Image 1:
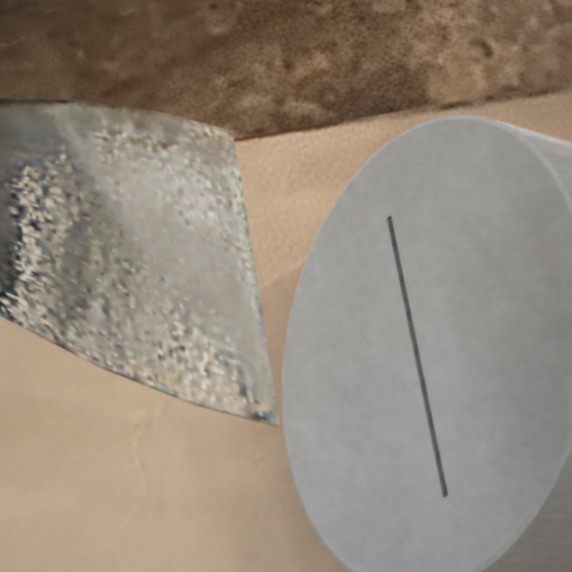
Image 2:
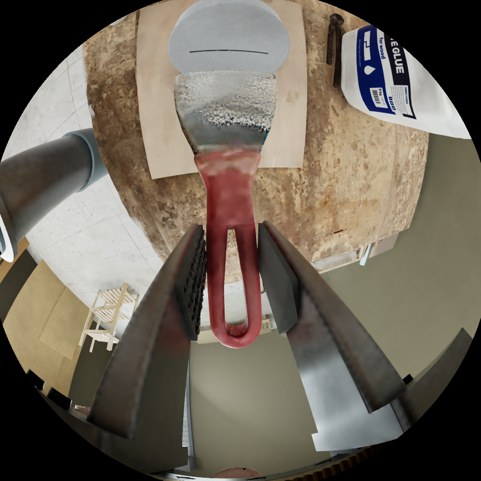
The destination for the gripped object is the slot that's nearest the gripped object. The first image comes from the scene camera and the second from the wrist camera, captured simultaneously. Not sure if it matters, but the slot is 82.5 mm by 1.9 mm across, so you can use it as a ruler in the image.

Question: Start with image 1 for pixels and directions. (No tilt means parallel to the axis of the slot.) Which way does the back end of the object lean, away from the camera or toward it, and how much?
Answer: Toward the camera, 3 degrees.
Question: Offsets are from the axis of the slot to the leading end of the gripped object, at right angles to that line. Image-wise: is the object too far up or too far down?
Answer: Too far up
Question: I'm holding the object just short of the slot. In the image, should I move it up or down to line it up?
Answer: down
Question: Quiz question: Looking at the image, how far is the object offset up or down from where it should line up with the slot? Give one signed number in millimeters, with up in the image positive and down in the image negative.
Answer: +11.8 mm
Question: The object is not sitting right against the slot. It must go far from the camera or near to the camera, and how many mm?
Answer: Far from the camera, by 8.5 mm.
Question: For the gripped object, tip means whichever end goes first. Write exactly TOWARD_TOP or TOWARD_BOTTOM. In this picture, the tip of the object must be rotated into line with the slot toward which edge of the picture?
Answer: TOWARD_TOP
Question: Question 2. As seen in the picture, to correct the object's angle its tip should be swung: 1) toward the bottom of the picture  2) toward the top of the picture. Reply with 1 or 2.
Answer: 2
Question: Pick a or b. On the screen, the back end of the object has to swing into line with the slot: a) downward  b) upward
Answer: a
